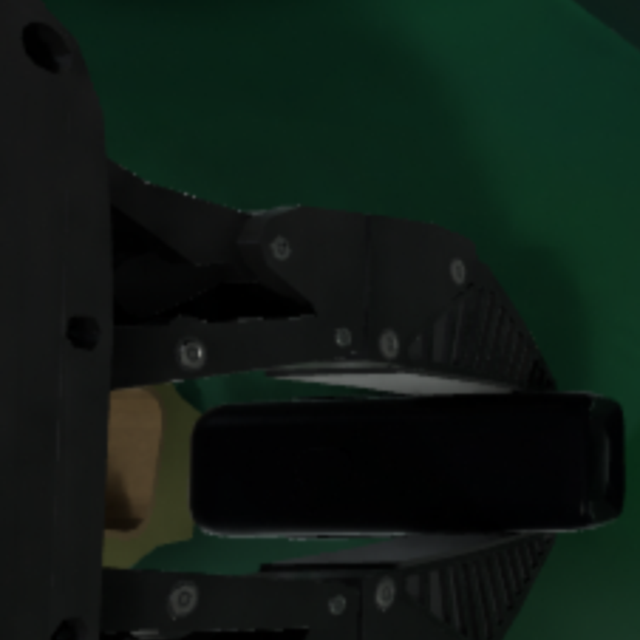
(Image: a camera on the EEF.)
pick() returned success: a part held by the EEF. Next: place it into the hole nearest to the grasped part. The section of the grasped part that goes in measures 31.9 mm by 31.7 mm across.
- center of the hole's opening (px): (112, 453)
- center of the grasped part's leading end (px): (236, 469)
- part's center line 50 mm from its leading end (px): (427, 464)
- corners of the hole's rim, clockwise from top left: (74, 361), (165, 399), (145, 534), (44, 522)
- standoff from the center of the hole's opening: 26 mm
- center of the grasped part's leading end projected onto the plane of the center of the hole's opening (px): (112, 471)
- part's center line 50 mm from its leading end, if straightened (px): (456, 464)

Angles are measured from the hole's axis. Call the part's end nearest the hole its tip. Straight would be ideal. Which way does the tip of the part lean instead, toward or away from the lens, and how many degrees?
Away from the lens, 20°

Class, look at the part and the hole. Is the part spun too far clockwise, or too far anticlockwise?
anticlockwise

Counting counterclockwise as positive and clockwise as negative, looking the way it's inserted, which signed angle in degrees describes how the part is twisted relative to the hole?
10°

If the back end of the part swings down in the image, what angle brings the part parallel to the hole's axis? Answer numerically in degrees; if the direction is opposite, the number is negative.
+1
